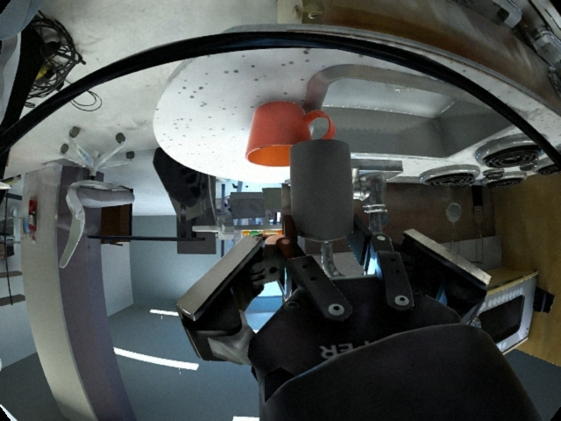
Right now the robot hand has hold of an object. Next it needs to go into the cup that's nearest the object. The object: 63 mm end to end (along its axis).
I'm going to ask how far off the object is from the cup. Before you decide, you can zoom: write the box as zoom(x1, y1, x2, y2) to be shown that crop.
zoom(220, 30, 470, 280)
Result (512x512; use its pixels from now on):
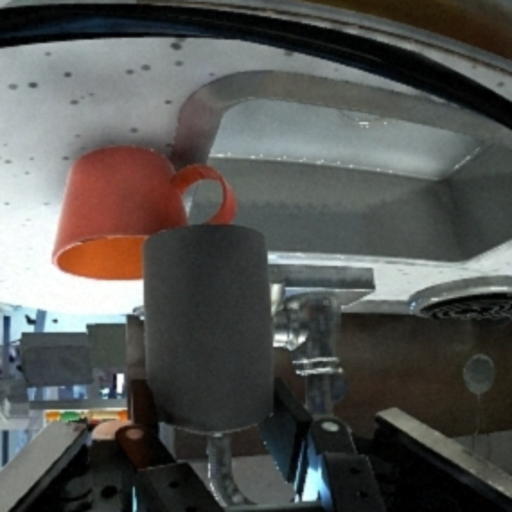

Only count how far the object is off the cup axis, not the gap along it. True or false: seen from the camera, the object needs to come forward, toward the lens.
False

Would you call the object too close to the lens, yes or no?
Yes

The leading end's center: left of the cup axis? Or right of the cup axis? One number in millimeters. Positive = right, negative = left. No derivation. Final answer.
29.9

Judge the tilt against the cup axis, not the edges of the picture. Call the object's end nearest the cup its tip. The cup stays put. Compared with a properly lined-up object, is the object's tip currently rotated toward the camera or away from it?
The tip is rotated 4° toward the camera.

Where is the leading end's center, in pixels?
[203, 242]

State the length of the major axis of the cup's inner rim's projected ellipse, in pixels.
134 px

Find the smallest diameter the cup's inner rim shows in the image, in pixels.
42 px

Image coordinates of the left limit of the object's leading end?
[141, 245]

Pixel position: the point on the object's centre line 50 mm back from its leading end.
[211, 388]

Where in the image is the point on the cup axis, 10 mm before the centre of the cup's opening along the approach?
[124, 285]

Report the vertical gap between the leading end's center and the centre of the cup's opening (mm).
3.4 mm

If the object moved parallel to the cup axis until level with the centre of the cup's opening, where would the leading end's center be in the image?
[203, 233]
